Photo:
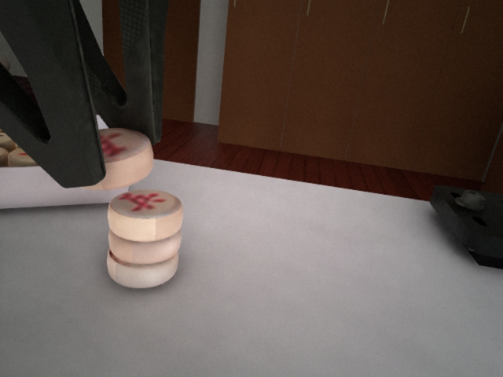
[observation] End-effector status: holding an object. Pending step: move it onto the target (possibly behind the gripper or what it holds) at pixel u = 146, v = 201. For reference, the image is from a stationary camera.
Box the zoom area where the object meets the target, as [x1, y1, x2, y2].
[0, 100, 260, 360]
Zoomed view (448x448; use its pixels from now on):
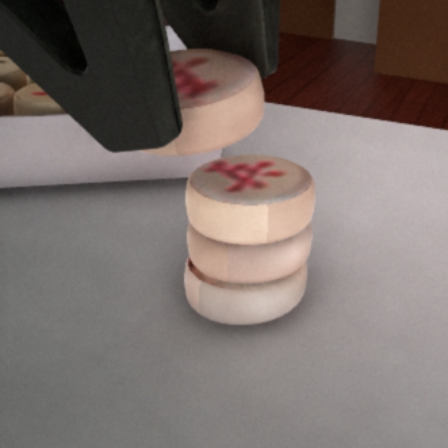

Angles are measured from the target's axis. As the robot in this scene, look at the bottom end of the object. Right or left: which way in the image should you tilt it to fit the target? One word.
left

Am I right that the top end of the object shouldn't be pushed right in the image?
No

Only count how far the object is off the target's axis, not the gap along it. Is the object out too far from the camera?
No

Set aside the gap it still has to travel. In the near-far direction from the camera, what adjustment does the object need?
Move it farther from the camera.

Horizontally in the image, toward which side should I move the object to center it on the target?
The right.

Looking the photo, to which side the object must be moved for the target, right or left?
Right

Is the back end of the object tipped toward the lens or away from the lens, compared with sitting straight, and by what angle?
Toward the lens, 8°

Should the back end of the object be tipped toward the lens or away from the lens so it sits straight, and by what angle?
Away from the lens, 8°

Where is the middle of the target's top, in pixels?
(252, 175)

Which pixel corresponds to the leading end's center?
(193, 123)

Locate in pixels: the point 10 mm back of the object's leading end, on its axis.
(183, 74)

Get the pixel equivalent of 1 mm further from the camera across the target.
2.0

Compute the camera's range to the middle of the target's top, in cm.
14.6 cm

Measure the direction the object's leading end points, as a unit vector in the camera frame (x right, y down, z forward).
[-0.02, 0.85, 0.53]

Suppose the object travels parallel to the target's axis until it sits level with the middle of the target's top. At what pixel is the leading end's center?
(194, 196)

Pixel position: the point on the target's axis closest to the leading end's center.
(253, 108)

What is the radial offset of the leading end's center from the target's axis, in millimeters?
14 mm
